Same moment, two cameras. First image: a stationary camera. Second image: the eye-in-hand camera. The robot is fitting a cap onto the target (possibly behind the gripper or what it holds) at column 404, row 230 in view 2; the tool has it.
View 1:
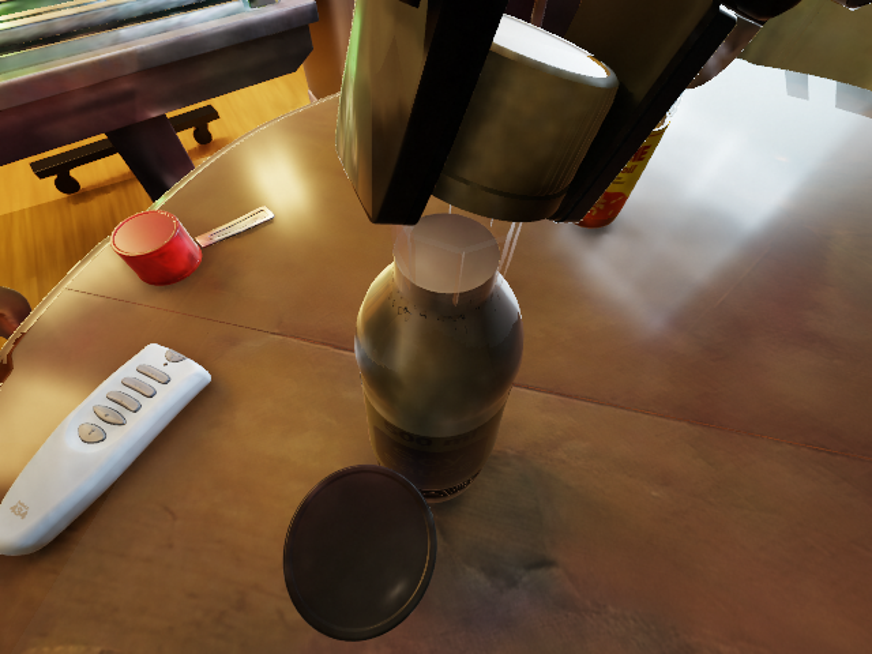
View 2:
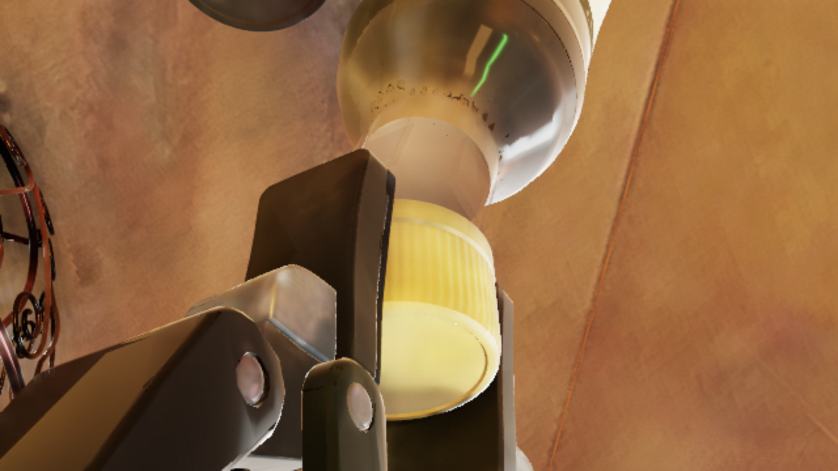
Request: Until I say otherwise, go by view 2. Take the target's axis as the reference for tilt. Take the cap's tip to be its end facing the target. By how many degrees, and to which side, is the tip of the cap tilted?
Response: 16° to the left

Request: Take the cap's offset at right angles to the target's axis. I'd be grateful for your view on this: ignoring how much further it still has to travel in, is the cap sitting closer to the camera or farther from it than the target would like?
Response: farther

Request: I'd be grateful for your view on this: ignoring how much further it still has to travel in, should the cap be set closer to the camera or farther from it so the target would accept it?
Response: closer

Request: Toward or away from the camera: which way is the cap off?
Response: Away from the camera

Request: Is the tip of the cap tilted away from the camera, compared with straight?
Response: No
